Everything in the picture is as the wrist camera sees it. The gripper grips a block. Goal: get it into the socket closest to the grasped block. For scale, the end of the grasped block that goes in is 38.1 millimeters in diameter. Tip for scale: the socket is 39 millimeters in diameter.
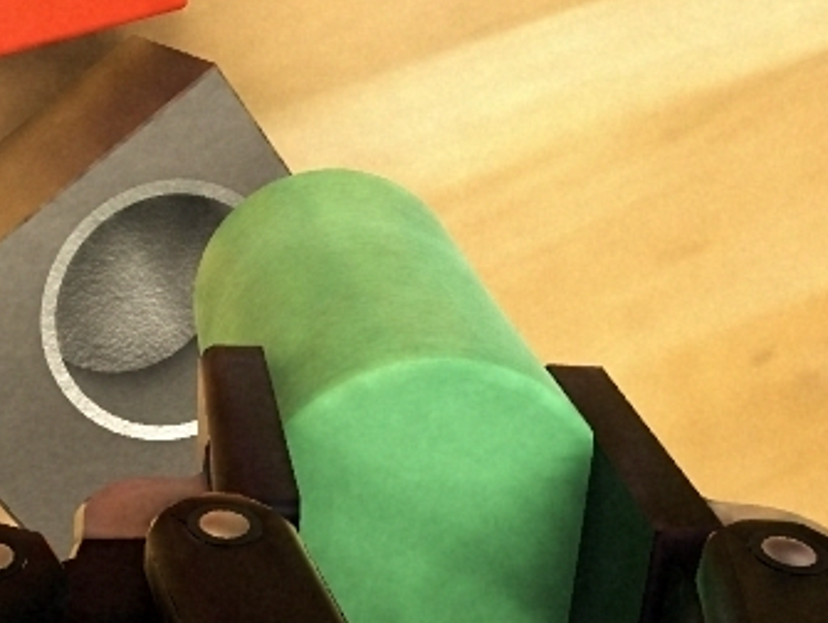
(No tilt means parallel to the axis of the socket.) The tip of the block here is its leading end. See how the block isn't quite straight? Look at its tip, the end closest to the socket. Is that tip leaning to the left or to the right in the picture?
Right

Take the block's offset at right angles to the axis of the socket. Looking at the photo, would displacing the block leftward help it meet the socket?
Yes

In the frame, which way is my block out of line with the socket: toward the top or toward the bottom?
top

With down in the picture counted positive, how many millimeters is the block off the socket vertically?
-10.4 mm

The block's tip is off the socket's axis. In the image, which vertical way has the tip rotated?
Up

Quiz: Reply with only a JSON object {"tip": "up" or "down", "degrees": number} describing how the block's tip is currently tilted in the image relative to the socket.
{"tip": "up", "degrees": 4}
